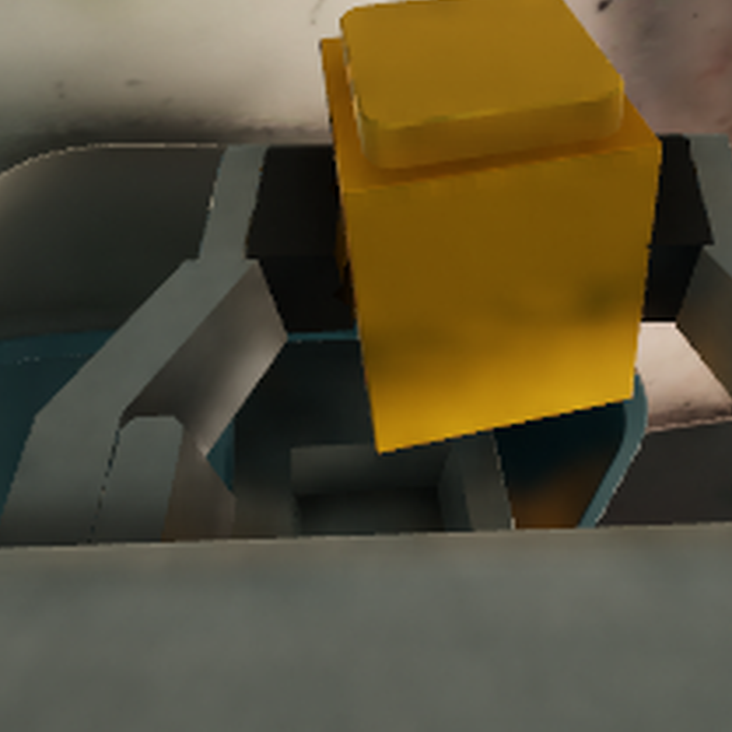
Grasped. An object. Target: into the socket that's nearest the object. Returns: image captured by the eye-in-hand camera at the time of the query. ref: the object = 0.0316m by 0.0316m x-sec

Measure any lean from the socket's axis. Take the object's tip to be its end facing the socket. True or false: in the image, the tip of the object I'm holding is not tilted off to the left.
True
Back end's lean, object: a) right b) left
b
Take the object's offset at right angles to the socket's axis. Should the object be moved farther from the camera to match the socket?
Yes
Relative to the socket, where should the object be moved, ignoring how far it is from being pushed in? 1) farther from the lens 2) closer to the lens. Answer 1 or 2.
1
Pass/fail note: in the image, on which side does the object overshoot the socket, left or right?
Right
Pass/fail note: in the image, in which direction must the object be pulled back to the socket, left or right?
Left
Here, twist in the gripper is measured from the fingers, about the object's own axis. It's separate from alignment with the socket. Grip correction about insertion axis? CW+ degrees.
+12°
